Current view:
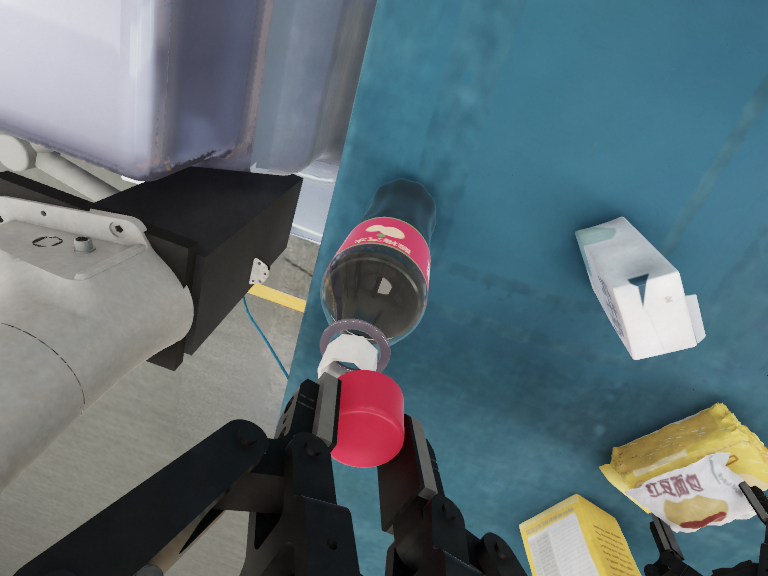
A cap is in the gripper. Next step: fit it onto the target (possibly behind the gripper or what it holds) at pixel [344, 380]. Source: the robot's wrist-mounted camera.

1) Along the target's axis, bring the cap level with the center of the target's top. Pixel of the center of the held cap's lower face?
[371, 375]
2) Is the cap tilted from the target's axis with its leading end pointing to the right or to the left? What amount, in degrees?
7° left
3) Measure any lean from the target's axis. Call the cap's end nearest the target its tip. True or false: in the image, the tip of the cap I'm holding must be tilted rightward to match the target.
True
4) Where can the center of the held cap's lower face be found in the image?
[365, 400]
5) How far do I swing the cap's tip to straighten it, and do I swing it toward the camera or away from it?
2°, toward the camera
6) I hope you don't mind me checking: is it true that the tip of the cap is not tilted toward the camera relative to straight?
Yes
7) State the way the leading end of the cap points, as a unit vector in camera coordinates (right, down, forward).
[0.03, -0.47, 0.88]
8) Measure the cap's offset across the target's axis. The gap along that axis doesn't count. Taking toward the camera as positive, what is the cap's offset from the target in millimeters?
7.1 mm
